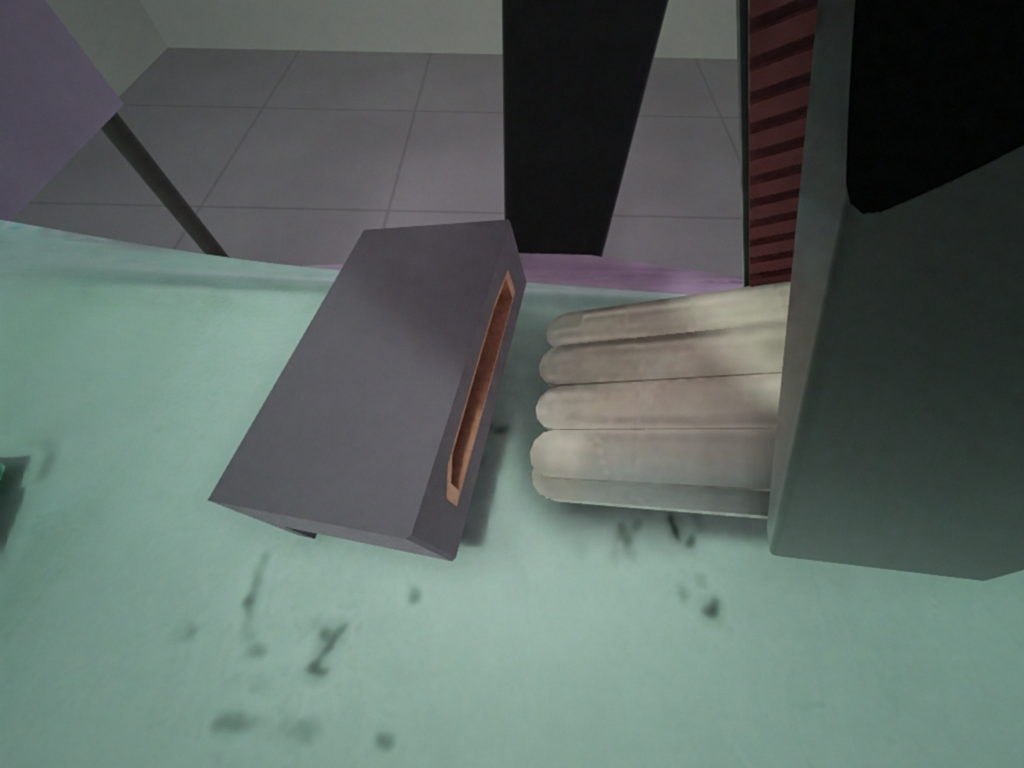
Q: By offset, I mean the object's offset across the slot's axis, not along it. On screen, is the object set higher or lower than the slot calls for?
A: lower
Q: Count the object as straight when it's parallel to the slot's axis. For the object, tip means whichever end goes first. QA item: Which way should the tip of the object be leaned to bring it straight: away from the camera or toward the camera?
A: The tip should be leaned 10.1° toward the camera.
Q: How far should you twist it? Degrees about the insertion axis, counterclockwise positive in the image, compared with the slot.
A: -7.0
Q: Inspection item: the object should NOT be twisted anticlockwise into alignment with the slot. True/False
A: True
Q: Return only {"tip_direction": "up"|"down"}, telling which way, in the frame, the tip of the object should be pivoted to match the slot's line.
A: {"tip_direction": "up"}
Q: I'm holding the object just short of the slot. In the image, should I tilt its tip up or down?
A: Up
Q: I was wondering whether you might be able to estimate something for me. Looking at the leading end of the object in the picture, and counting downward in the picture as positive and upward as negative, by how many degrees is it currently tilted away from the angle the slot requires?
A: +6.0°
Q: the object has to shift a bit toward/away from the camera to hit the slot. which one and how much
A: toward, 14.7 mm
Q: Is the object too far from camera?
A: Yes
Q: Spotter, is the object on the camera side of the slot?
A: No
